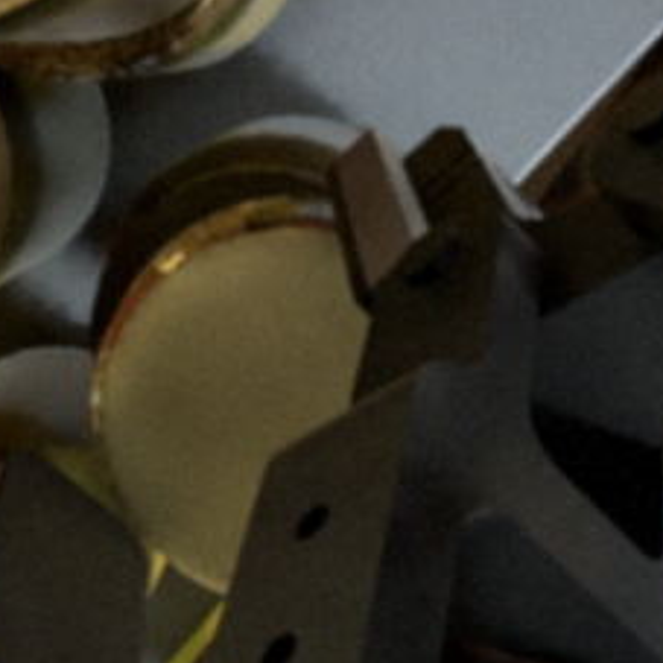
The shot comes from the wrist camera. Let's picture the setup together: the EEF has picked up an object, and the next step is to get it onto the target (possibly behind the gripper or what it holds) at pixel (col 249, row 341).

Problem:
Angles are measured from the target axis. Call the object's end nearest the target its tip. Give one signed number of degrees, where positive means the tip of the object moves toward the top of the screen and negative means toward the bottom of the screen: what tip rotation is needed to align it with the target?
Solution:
-4
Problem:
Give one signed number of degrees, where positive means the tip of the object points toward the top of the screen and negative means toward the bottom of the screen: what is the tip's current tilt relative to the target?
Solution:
4
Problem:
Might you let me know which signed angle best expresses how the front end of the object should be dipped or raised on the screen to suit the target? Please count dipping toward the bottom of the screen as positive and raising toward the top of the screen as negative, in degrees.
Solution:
+4°
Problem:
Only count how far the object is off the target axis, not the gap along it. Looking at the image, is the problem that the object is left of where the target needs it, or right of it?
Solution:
It's right of it.
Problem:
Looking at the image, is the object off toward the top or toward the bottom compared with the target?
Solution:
It's off toward the bottom of the image.
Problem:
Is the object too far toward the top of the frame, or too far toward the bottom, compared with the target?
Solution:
Too far toward the bottom
